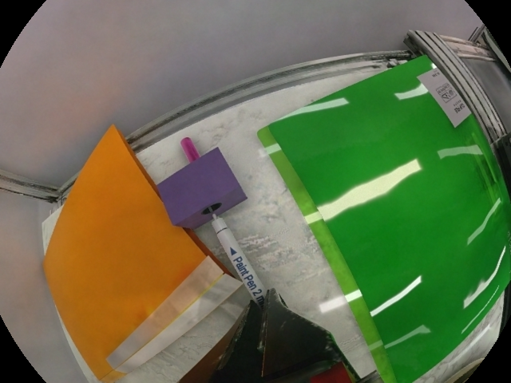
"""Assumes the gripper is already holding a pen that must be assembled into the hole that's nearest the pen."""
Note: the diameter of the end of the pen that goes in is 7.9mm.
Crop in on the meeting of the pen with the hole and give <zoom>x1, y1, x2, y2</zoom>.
<zoom>170, 170, 270, 270</zoom>
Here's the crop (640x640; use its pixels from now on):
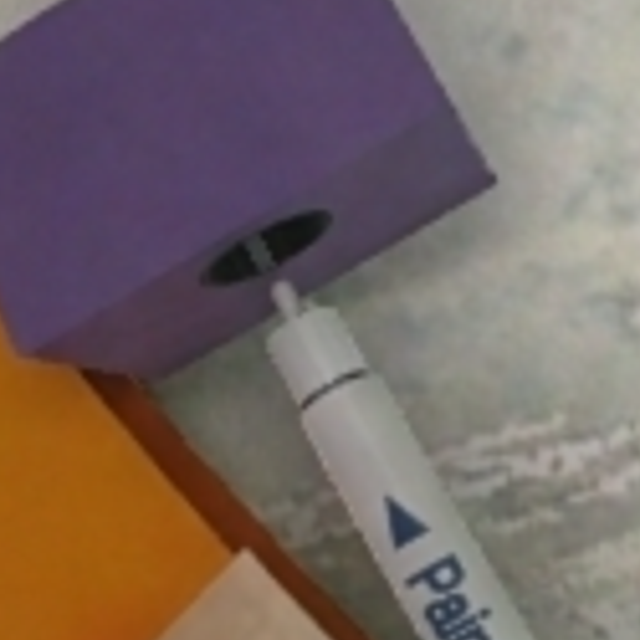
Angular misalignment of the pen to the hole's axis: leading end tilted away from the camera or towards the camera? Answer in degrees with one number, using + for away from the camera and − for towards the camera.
5.6
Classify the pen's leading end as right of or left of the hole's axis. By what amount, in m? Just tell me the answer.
left, 0.0005 m
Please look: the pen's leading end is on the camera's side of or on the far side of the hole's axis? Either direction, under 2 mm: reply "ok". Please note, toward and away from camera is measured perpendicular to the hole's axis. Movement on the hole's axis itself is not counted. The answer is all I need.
ok
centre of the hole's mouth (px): (266, 250)
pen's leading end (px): (277, 282)
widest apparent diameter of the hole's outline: 130 px
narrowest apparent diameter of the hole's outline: 36 px
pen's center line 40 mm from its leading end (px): (468, 625)
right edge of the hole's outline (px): (324, 220)
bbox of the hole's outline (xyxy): [208, 215, 323, 283]
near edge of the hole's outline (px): (257, 233)
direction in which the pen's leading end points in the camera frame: [-0.51, -0.79, 0.34]
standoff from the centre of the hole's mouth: 0.0036 m
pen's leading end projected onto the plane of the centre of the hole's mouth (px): (261, 252)
